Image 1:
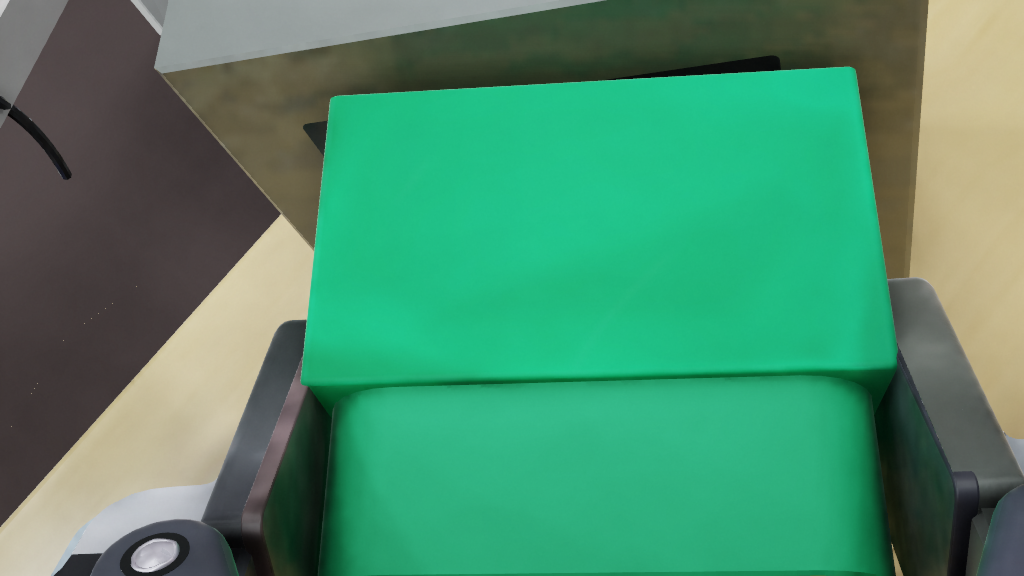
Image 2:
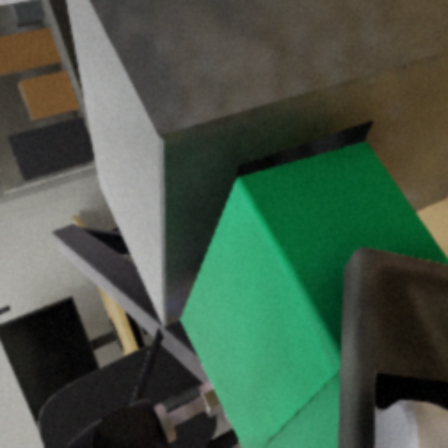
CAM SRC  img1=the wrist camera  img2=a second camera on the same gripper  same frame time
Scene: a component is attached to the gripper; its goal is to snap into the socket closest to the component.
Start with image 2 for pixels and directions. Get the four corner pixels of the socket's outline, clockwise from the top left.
(237, 166), (374, 119), (318, 243), (217, 288)
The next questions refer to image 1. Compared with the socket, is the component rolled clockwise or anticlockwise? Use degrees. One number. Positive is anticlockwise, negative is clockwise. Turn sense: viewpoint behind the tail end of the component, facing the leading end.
-9
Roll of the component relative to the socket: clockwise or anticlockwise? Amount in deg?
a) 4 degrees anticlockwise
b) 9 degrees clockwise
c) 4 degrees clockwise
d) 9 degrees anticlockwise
b
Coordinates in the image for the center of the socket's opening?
(556, 160)
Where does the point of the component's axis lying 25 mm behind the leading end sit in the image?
(596, 326)
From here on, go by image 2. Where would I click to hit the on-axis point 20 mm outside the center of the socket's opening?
(325, 280)
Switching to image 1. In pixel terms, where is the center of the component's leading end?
(592, 152)
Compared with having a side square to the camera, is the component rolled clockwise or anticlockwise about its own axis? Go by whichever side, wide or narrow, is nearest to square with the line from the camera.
Anticlockwise
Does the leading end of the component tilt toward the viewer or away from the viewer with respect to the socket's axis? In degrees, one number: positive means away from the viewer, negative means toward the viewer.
-1
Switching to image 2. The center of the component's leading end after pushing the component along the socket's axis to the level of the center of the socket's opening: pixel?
(252, 214)
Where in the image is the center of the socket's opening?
(287, 213)
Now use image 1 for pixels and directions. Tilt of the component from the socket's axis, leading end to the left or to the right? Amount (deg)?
1 degree left
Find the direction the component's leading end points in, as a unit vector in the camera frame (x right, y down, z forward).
[0.01, -0.89, 0.45]
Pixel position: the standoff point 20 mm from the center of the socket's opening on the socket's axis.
(554, 283)
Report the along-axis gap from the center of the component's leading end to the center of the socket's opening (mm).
6.8
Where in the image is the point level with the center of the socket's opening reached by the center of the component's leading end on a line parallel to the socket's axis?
(592, 110)
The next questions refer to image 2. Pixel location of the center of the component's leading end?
(265, 238)
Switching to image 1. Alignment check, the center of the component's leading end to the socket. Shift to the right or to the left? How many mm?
5.0 mm left
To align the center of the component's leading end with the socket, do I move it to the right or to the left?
Left
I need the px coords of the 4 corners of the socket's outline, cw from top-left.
(300, 124), (779, 54), (793, 193), (386, 240)
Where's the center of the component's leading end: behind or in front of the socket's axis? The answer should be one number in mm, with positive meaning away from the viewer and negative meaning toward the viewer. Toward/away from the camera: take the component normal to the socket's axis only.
-11.8
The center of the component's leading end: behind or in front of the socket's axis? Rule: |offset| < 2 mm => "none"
In front
